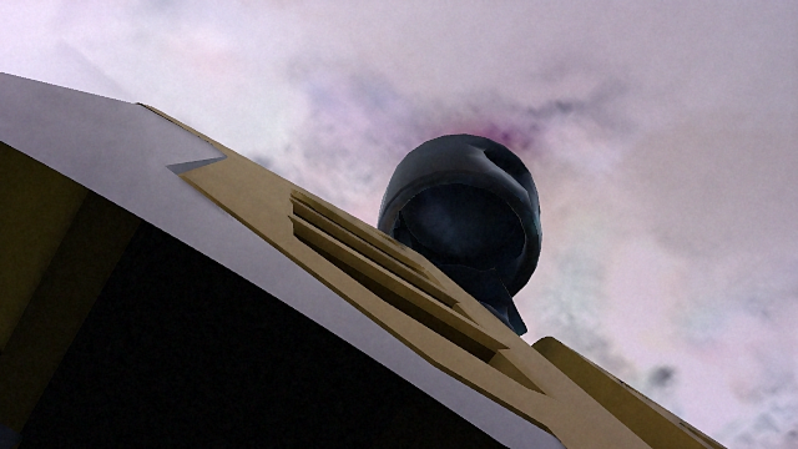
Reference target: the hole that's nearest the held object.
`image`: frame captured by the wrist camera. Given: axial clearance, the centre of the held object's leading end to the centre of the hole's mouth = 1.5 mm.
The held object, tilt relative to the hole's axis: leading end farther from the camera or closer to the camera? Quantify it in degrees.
farther, 3.2°
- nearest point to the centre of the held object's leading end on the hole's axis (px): (456, 255)
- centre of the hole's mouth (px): (457, 247)
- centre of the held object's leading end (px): (451, 322)
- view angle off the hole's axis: 28.9°
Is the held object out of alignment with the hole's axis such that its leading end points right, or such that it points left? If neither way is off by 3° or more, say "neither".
neither
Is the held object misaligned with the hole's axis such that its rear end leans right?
yes
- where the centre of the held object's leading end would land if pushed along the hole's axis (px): (452, 314)
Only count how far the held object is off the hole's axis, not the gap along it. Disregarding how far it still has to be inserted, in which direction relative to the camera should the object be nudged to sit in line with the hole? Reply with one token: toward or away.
toward
